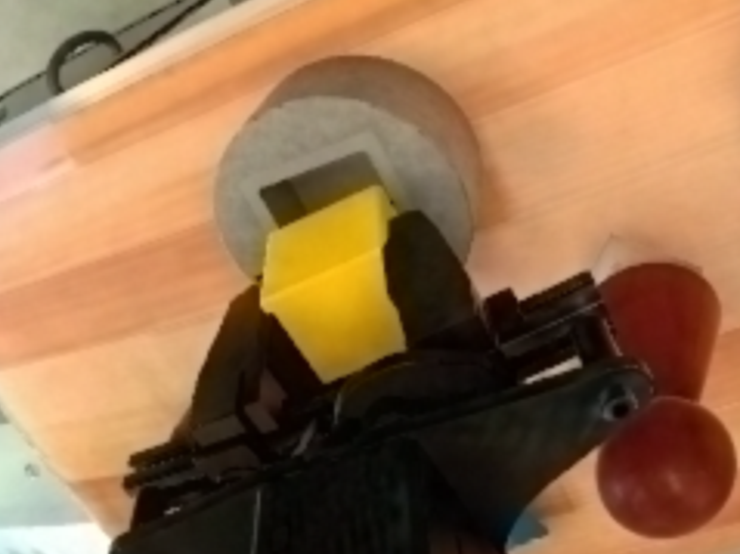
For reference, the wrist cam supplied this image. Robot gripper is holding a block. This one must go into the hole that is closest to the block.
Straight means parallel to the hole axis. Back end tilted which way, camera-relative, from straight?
Toward the camera.
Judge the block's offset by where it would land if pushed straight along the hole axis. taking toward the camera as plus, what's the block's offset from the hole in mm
-3.8 mm
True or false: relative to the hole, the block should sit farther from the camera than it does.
False
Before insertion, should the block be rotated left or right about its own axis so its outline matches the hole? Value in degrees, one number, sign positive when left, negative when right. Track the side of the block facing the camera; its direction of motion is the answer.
0
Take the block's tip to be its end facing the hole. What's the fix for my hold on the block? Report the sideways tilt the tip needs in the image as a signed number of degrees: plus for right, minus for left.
12°
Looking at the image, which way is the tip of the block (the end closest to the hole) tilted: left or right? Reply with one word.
left
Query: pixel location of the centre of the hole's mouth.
(338, 222)
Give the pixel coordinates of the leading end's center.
(351, 254)
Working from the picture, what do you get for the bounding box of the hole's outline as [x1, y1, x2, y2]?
[256, 148, 421, 287]
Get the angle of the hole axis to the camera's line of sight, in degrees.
34 deg
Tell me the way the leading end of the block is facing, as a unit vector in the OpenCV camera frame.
[-0.01, -0.36, 0.93]
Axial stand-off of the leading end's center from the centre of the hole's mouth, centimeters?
0.50 cm
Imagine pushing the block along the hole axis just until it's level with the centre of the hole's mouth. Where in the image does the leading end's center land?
(355, 243)
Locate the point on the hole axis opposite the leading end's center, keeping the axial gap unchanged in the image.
(333, 232)
